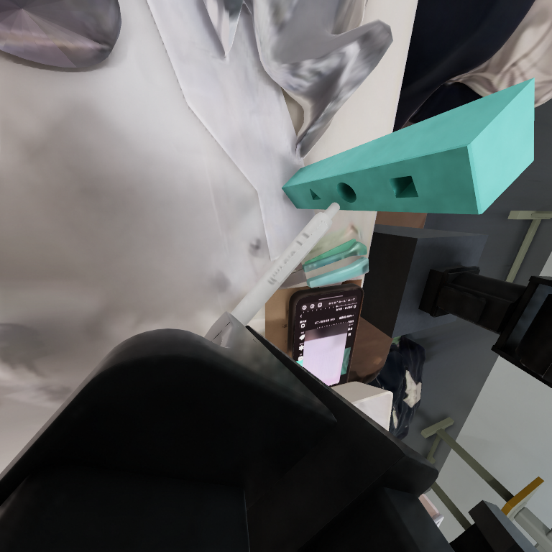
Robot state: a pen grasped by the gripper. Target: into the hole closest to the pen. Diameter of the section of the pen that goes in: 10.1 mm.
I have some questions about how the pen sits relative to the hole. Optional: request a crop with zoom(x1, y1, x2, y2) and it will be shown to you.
zoom(290, 130, 410, 250)
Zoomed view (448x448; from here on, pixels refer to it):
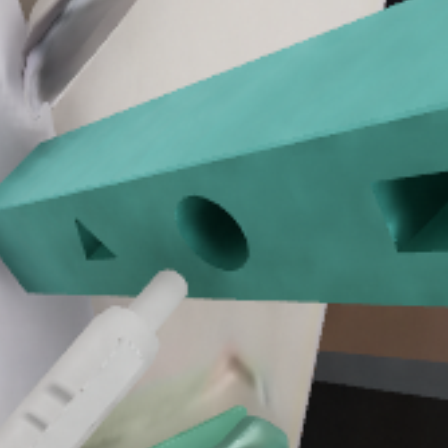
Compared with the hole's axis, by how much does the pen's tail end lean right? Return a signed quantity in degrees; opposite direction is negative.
3
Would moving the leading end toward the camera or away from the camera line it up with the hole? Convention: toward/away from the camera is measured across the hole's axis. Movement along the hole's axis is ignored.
Toward
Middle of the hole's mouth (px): [210, 234]
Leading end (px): [175, 280]
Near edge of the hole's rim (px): [230, 214]
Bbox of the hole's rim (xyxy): [175, 195, 248, 270]
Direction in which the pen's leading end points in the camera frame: [0.65, -0.76, 0.01]
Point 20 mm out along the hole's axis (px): [102, 346]
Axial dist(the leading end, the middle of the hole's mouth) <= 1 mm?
No
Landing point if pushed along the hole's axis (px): [192, 262]
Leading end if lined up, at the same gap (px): [192, 253]
